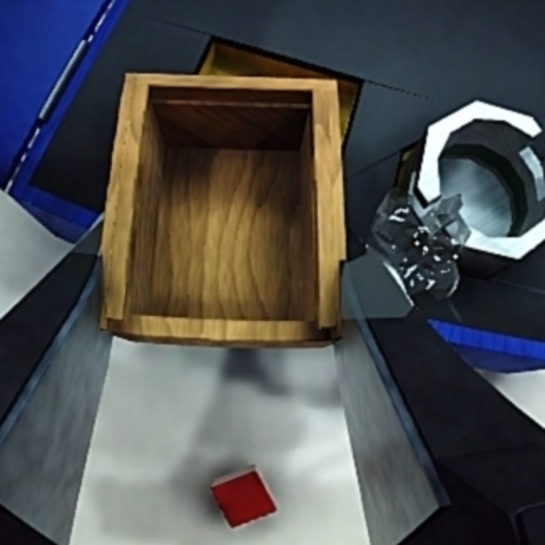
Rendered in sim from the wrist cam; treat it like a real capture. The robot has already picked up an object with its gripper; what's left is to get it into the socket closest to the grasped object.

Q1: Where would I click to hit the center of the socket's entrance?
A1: [257, 136]
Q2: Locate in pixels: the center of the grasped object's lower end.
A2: [229, 239]
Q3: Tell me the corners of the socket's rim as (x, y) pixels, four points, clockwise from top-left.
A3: [212, 35], [363, 79], [313, 257], [137, 198]
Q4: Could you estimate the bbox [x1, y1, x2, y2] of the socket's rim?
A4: [137, 35, 363, 257]
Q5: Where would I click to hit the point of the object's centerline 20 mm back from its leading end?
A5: [226, 217]
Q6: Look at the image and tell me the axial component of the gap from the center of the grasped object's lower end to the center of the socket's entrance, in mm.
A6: 7.6
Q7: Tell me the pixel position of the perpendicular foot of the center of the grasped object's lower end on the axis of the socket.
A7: [257, 124]
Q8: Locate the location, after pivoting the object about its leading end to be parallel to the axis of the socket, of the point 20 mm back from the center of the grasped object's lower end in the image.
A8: [226, 216]
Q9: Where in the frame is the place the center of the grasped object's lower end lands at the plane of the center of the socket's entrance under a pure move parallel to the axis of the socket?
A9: [230, 247]
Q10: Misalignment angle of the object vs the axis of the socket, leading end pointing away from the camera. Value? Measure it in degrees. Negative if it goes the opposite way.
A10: 0
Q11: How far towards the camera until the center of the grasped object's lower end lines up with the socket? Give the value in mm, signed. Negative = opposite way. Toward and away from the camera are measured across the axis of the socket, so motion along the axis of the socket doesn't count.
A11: -32.2
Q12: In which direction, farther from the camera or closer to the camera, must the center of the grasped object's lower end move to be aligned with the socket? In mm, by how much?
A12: 32.2 mm farther
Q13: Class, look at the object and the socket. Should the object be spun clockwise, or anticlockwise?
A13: clockwise
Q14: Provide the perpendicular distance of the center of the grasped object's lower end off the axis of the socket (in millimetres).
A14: 33.1
